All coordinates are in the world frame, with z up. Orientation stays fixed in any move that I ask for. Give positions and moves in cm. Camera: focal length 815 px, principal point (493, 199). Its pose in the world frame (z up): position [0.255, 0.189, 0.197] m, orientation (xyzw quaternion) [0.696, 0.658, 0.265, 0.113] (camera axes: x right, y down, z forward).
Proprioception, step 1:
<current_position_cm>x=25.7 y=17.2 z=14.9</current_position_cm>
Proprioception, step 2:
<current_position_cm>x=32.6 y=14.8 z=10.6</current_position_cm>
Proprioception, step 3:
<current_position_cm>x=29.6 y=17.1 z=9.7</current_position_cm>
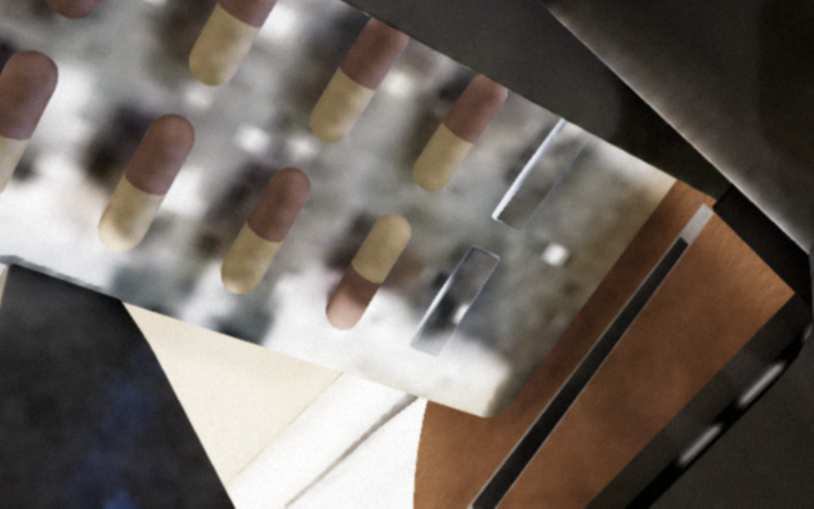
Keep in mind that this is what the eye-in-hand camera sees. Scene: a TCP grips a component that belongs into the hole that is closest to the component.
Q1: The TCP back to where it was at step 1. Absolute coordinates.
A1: x=25.7 y=17.2 z=14.9
